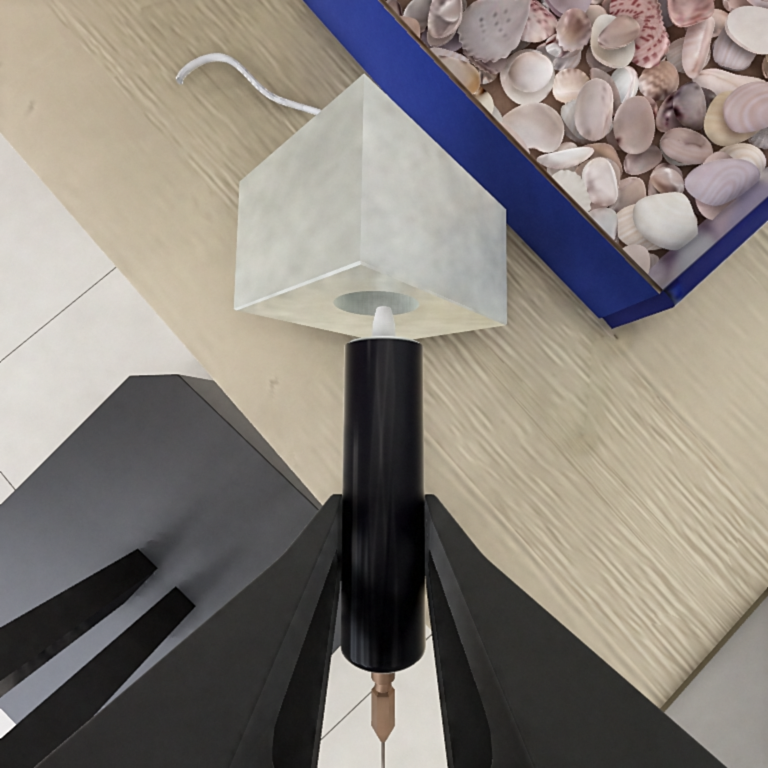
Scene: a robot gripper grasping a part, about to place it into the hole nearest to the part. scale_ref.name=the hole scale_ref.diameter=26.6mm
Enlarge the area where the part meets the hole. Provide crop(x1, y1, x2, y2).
crop(180, 170, 570, 560)
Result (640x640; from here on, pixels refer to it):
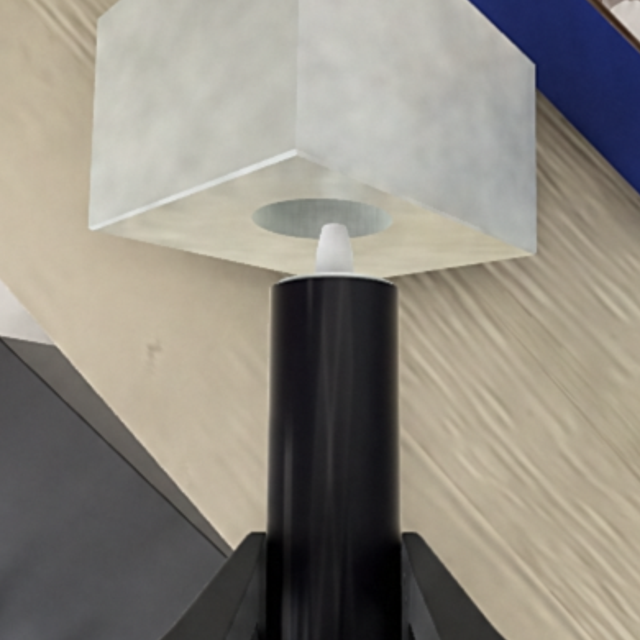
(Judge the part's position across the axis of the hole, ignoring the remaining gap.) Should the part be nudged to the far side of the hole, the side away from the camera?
Yes
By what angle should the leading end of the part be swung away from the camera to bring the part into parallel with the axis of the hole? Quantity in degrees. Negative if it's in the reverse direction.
-1
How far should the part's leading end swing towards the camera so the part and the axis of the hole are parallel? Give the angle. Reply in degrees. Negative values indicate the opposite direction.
1
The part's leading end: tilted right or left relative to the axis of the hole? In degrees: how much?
1° left
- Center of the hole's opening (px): [322, 221]
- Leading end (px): [334, 227]
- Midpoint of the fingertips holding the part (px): [333, 558]
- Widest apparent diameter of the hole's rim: 141 px
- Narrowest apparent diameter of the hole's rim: 41 px
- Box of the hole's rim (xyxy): [251, 198, 392, 239]
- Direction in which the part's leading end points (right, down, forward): [0.00, -1.00, 0.10]
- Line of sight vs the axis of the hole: 74°
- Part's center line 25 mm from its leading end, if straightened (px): [332, 361]
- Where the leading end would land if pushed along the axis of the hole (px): [334, 218]
